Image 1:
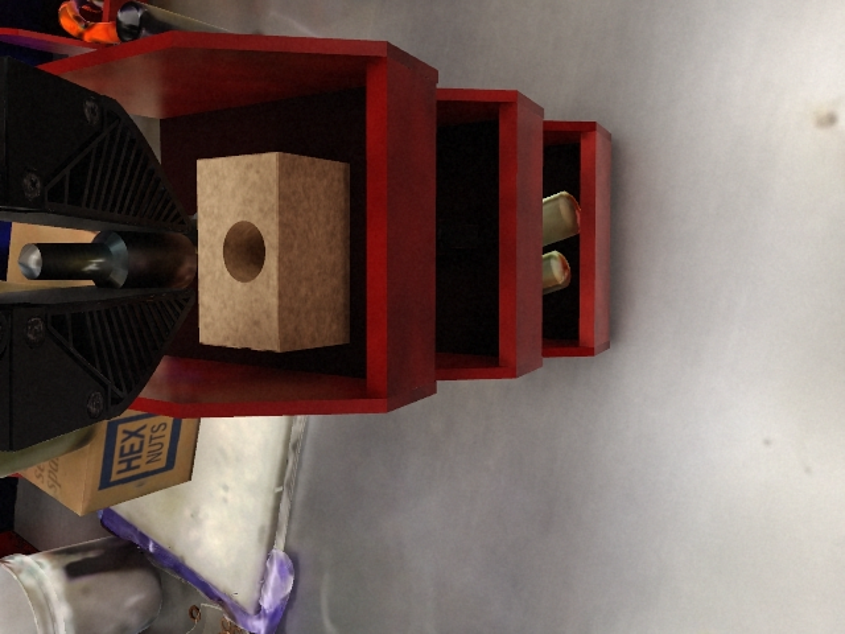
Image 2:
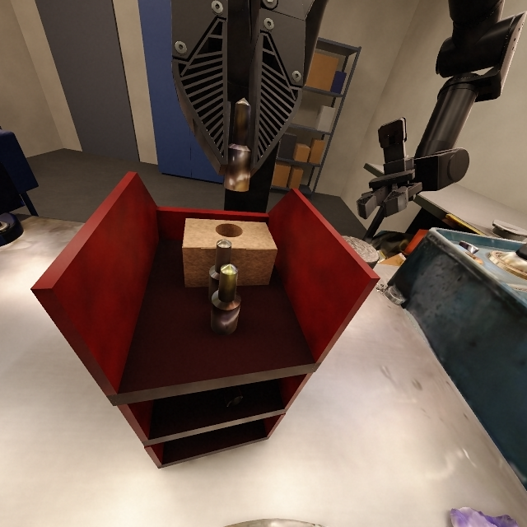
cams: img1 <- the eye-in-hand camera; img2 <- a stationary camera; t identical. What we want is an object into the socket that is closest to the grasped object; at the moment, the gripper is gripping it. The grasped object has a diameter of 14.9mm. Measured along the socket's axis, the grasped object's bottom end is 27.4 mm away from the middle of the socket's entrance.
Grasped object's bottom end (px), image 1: x=176, y=261
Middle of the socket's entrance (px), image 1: x=243, y=251
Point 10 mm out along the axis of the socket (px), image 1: x=217, y=251
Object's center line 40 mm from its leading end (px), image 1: x=37, y=261
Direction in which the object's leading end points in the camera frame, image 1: [0.49, -0.06, 0.87]
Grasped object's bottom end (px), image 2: x=236, y=187
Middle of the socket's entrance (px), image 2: x=229, y=230
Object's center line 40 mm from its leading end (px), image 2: x=243, y=108
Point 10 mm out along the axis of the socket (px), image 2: x=230, y=216
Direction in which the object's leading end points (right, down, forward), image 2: [-0.15, 0.83, 0.53]
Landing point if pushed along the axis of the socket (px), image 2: x=232, y=227
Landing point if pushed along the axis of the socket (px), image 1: x=254, y=261
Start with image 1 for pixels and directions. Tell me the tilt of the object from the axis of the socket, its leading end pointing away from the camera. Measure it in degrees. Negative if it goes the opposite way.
5.6
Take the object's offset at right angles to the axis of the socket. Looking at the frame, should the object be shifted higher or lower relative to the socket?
Higher
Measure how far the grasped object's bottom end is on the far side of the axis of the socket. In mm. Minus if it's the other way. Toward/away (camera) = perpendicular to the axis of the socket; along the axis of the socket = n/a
-4
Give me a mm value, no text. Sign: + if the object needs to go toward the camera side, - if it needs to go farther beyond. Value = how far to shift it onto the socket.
-4
